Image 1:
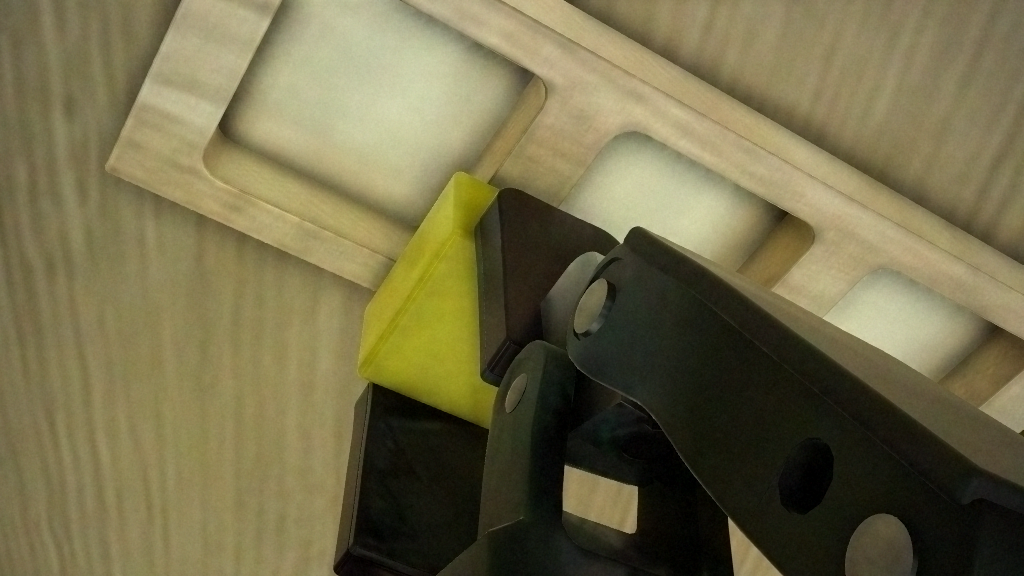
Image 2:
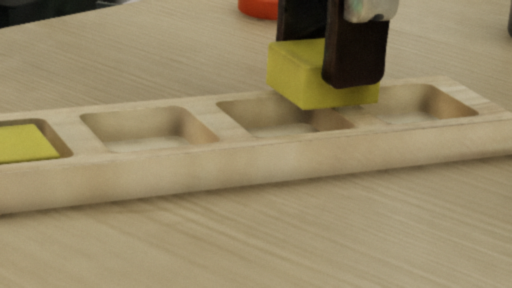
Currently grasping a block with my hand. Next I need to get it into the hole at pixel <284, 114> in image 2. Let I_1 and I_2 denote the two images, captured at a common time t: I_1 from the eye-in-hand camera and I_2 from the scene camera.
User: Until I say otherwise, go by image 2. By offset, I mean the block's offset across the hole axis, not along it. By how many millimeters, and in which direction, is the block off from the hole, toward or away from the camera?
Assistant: 23 mm away from the camera

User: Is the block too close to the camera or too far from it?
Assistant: Too far

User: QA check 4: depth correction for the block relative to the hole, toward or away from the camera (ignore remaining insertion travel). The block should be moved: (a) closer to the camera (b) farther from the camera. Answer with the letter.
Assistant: a

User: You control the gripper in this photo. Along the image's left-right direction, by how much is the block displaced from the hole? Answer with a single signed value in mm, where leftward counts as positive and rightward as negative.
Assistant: -13 mm

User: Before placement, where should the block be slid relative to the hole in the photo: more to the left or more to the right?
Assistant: It should be slid more to the left.
